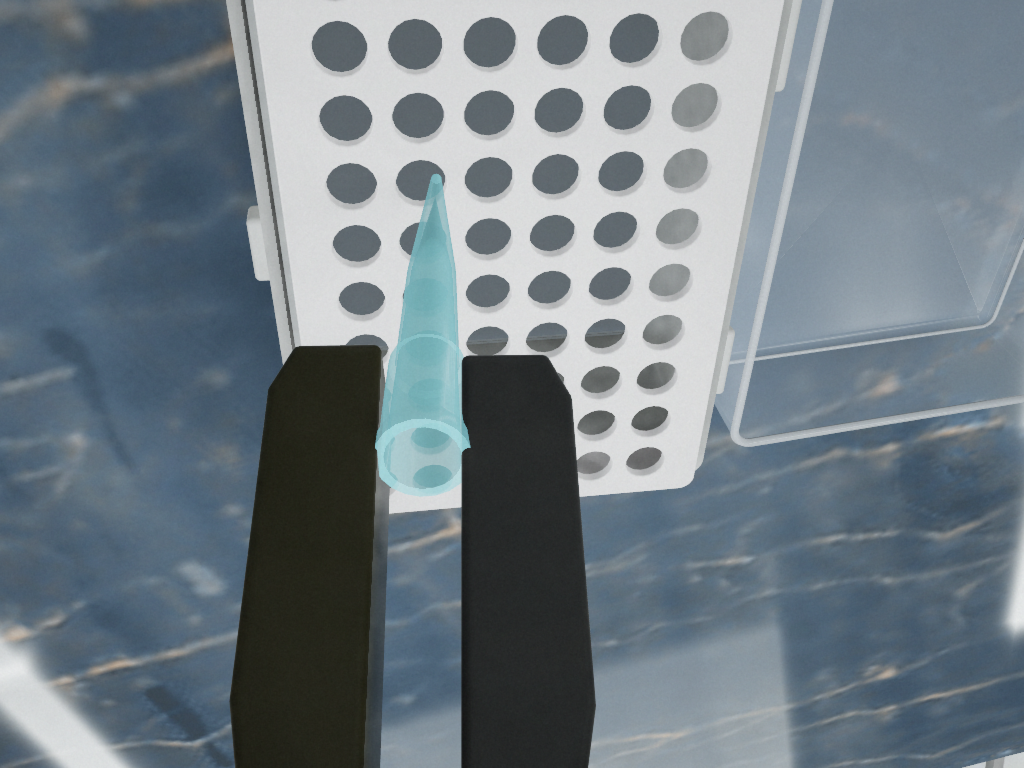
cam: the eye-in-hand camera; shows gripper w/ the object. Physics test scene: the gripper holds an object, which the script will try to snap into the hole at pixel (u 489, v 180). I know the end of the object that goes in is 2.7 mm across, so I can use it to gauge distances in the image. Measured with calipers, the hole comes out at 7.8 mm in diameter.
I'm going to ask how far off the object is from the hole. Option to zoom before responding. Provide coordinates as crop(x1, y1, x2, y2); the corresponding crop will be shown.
crop(310, 60, 600, 350)
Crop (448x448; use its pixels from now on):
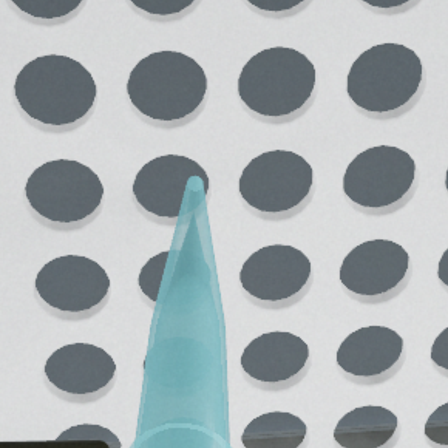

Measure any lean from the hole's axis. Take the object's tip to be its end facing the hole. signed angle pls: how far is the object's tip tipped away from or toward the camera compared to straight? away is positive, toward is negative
+6°

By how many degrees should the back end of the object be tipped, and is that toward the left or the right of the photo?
5°, toward the right.

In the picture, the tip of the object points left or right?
right

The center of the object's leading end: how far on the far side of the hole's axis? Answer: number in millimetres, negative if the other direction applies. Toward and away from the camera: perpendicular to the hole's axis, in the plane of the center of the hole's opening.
-2.5

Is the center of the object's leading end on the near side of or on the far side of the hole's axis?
near side

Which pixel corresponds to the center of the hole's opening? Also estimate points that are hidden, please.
(277, 186)

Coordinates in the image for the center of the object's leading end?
(195, 183)

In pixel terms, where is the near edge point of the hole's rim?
(270, 151)

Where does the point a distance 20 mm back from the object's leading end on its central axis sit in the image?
(190, 269)

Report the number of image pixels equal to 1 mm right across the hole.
10.0

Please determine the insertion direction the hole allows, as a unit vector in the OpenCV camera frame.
[-0.14, -0.62, 0.77]

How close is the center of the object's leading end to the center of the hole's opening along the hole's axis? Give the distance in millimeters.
0.3 mm

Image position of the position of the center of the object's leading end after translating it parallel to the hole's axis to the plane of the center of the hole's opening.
(194, 182)

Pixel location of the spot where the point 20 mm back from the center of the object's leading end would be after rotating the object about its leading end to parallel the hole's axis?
(213, 285)

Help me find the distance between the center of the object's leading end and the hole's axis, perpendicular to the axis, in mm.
8.3
